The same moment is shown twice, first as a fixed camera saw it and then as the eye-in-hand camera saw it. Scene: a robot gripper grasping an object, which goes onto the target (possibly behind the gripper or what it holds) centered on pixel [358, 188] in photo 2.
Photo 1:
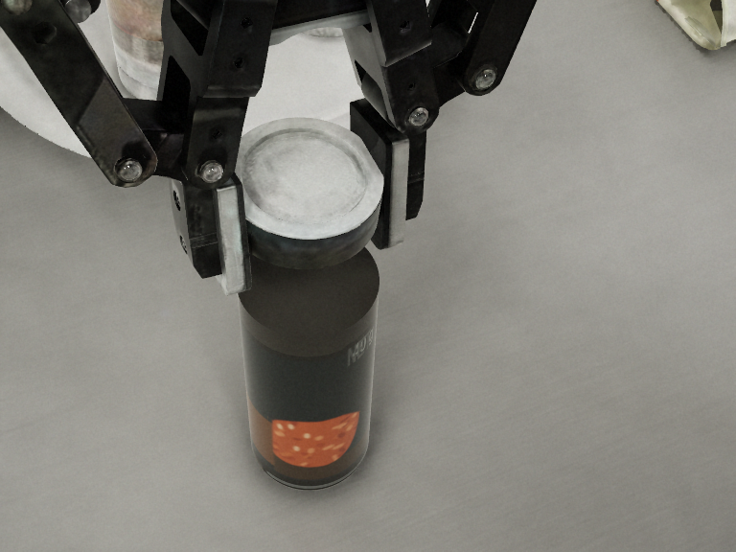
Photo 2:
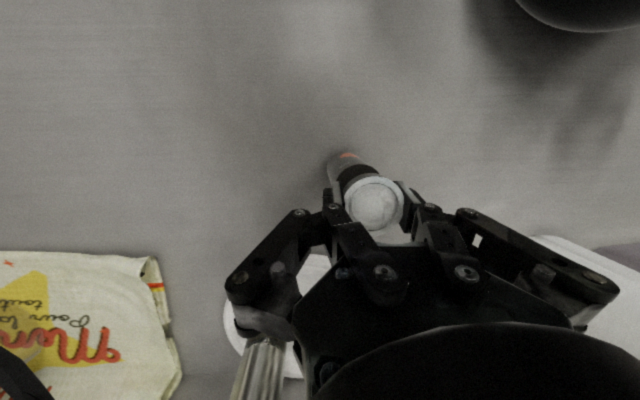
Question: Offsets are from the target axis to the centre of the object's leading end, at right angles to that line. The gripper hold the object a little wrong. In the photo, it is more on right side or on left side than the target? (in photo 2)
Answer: Right side

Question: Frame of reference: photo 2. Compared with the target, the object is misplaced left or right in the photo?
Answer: Right

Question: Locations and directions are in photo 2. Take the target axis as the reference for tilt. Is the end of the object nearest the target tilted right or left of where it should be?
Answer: right

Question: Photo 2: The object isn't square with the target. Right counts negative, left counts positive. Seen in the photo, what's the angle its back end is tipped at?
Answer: 3°

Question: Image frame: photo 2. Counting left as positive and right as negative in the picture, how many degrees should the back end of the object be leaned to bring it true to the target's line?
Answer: -3°

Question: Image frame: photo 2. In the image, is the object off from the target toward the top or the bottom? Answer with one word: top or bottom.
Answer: bottom

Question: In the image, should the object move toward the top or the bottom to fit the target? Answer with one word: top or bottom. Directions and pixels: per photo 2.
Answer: top

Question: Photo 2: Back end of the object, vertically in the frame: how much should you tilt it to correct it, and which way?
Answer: 3°, down

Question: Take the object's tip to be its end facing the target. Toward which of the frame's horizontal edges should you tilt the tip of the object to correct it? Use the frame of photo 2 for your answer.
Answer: Toward the top edge
